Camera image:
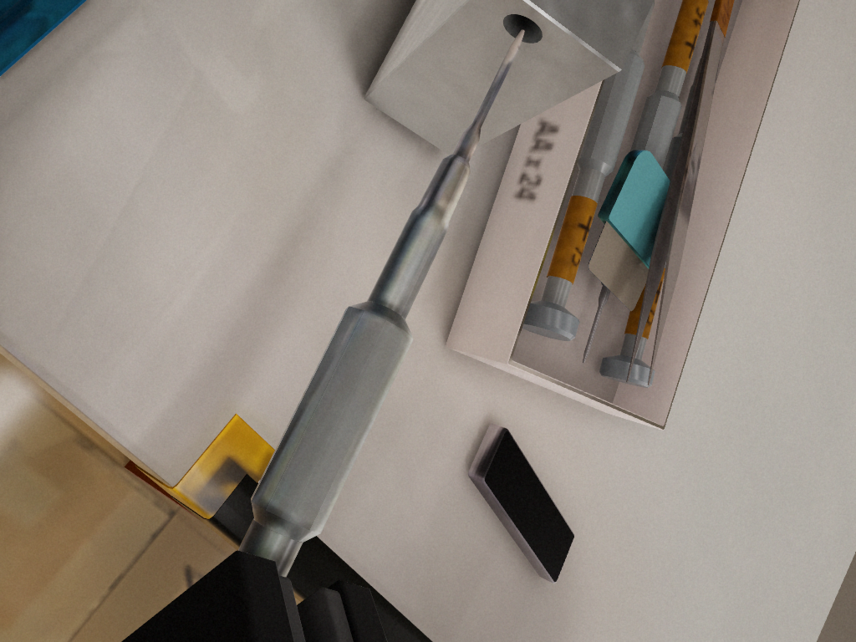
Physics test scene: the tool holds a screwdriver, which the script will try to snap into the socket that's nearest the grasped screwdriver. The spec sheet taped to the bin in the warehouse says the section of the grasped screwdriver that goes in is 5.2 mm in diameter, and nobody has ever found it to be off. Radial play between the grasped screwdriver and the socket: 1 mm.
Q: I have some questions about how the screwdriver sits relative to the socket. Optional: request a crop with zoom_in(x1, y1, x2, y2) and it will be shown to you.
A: zoom_in(420, 0, 610, 190)
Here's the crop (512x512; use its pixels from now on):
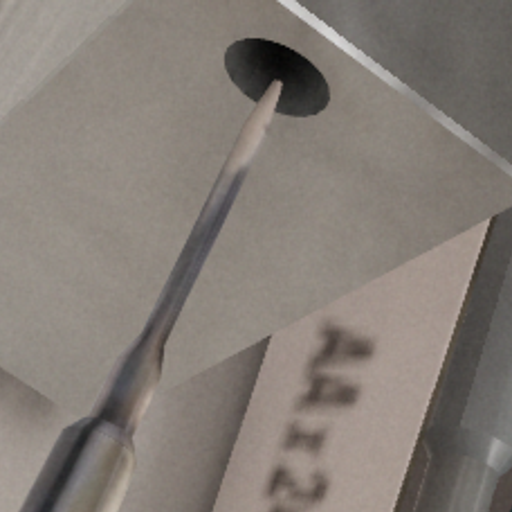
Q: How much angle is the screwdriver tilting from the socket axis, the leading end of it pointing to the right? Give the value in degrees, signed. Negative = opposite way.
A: 0
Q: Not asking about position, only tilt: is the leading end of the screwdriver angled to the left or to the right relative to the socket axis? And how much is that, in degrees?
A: 0 degrees
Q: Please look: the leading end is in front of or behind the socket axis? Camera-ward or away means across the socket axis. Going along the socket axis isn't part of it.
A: in front
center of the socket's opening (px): (276, 78)
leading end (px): (277, 83)
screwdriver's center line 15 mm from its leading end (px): (178, 287)
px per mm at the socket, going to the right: 16.1
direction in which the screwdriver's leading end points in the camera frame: [0.42, -0.89, 0.20]
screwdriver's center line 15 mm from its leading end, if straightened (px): (176, 286)
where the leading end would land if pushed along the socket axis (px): (286, 64)
